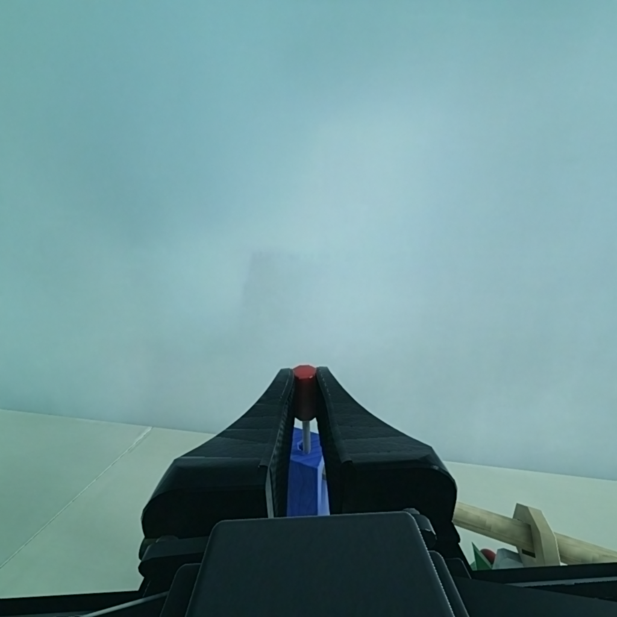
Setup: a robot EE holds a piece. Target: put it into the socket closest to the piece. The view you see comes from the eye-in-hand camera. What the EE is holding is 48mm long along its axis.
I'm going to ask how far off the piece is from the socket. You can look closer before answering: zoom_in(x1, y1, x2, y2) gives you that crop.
zoom_in(240, 390, 340, 490)
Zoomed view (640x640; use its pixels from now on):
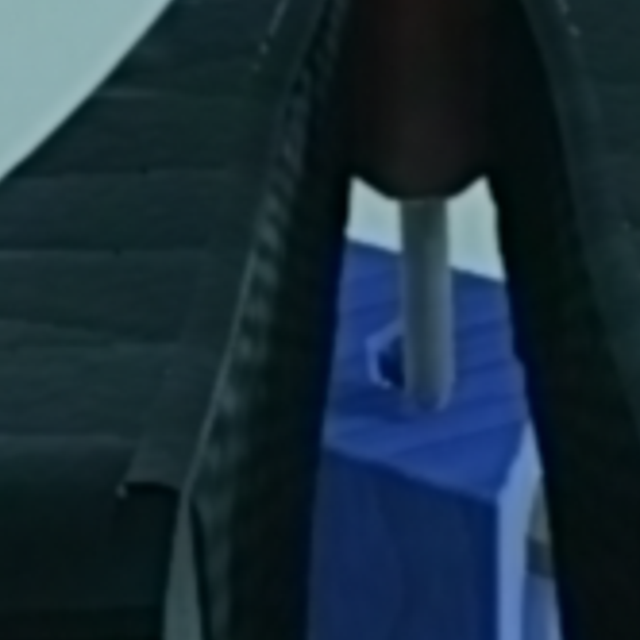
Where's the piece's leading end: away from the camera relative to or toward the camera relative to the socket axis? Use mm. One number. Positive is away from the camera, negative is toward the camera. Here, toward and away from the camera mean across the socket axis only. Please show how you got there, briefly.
Leading end at (429, 404), socket at (410, 353)
Gap along the axis ≈ 1.2 mm
Pushed straight in, it lands at (430, 416)
Its miss has a component of 63.9 px toward the camera
Scale that way ≈ 9.81 px/mm
Offset = 63.9 / 9.81 = 6.5 mm
=> -6.5
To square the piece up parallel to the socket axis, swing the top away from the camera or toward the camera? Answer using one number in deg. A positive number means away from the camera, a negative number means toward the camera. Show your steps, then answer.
If it were straight, the piece would be seen about 44° from end-on
It's seen about 45° from end-on
Its top leans 45 - 44 = 1° away from the camera, so its leading end points toward the camera
=> -1
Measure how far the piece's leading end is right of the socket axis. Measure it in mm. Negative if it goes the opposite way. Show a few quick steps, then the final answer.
Leading end at (429, 404), socket at (410, 353)
Gap along the axis ≈ 1.2 mm
Pushed straight in, it lands at (430, 416)
Its miss has a component of 18.4 px right
Scale that way ≈ 11.8 px/mm
Offset = 18.4 / 11.8 = 1.6 mm
=> 1.6
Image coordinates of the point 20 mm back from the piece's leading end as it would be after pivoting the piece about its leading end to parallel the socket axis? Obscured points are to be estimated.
(425, 198)
